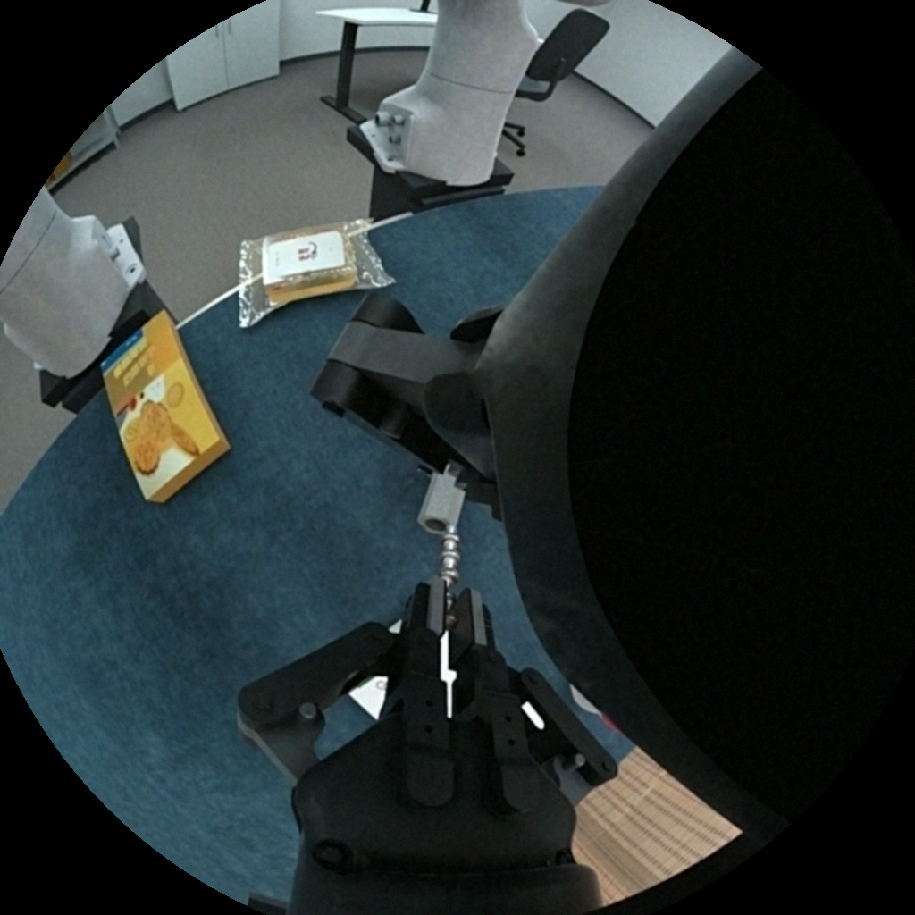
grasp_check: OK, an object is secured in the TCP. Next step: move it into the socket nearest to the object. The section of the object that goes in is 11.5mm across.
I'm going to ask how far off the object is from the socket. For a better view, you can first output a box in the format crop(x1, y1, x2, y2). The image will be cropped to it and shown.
crop(420, 500, 520, 600)
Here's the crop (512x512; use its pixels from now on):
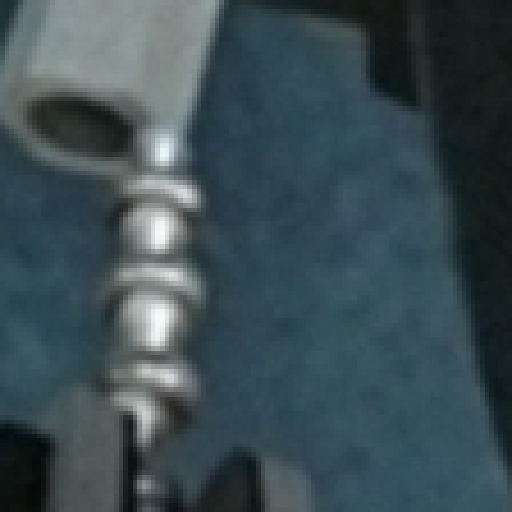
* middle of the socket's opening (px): (81, 128)
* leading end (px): (159, 143)
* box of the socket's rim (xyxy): [24, 94, 139, 160]
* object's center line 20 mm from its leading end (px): (152, 242)
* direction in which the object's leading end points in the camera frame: [0.02, -0.39, 0.92]
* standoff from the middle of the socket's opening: 0.2 cm
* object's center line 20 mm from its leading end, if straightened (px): (119, 284)
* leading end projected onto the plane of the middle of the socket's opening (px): (163, 127)

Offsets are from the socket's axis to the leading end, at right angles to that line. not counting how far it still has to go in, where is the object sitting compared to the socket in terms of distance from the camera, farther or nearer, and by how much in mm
nearer, 6 mm

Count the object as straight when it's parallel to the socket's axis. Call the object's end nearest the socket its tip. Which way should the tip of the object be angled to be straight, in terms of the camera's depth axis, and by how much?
Toward the camera, 27°

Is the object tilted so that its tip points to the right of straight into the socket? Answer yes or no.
no

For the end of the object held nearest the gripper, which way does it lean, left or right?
right
